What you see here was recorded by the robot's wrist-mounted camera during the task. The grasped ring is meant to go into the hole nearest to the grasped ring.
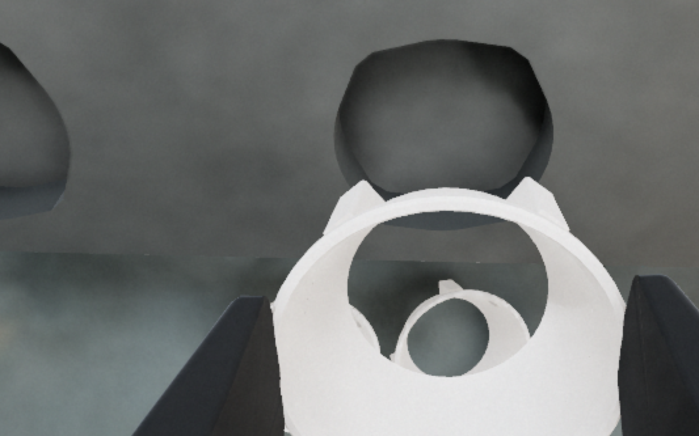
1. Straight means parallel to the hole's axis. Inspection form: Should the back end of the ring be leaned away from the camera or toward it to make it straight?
The back end should be leaned 13° away from the camera.
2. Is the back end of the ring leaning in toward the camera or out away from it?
toward
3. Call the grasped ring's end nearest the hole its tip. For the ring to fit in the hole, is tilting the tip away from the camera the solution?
No
